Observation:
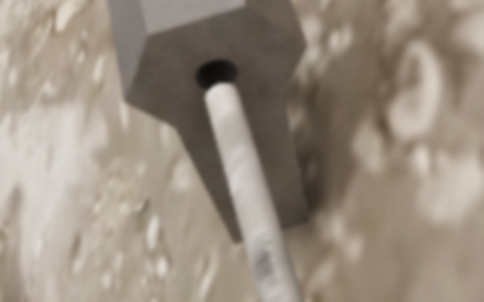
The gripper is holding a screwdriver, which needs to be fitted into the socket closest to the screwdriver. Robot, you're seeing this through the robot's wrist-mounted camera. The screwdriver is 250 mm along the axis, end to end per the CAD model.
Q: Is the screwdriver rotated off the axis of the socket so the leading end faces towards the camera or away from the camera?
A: Away

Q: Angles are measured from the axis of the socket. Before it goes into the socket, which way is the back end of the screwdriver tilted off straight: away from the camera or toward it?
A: The back end is tilted 6° toward the camera.
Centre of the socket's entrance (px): (216,75)
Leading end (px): (221,96)
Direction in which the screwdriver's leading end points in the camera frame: [-0.18, -0.57, 0.80]
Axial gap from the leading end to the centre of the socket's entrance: 9 mm
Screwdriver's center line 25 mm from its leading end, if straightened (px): (244,179)
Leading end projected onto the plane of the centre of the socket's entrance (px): (214,70)
